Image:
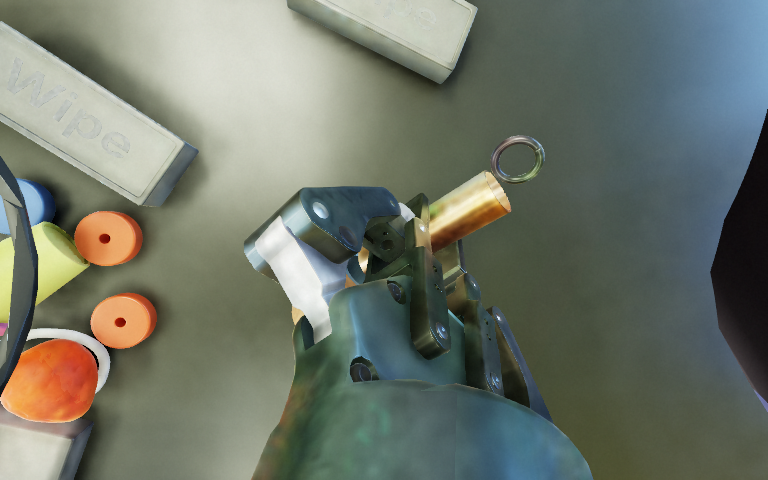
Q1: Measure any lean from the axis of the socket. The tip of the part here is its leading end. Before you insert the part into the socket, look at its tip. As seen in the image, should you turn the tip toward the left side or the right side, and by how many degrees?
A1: The right side, 19 degrees

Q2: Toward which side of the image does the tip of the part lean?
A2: Left

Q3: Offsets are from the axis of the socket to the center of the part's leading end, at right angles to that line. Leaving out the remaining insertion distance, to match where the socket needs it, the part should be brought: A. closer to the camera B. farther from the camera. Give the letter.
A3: A

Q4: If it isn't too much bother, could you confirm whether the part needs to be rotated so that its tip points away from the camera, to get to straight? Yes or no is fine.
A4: No
